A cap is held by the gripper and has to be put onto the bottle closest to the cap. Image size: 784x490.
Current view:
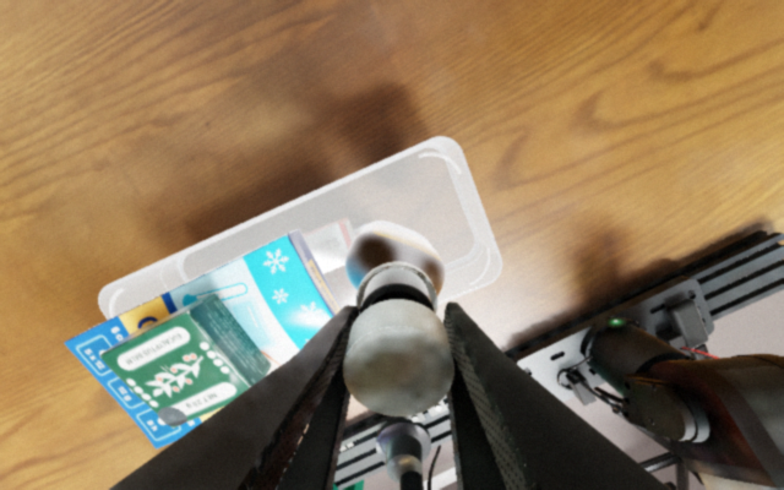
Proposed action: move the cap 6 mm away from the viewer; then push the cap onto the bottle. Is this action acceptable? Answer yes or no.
No. That move goes the wrong way. Swing the cap's back end 6.4° toward the viewer, pivoting on its leading end. Shift the cap 6 mm toward the viewer. Then push it straight on.
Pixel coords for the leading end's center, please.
(398, 342)
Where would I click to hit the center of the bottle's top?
(397, 320)
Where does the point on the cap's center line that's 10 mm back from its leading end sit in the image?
(398, 365)
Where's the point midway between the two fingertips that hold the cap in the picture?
(400, 317)
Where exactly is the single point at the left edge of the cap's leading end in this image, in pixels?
(349, 343)
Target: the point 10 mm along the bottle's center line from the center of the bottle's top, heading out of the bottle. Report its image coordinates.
(397, 336)
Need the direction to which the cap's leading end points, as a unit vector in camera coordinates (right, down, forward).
[0.02, -0.31, 0.95]
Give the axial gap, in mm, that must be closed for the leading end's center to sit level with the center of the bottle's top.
4 mm
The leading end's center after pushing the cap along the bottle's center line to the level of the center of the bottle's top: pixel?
(398, 335)
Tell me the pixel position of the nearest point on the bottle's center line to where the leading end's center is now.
(397, 326)
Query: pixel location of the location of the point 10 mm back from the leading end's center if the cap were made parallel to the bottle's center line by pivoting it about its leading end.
(398, 361)
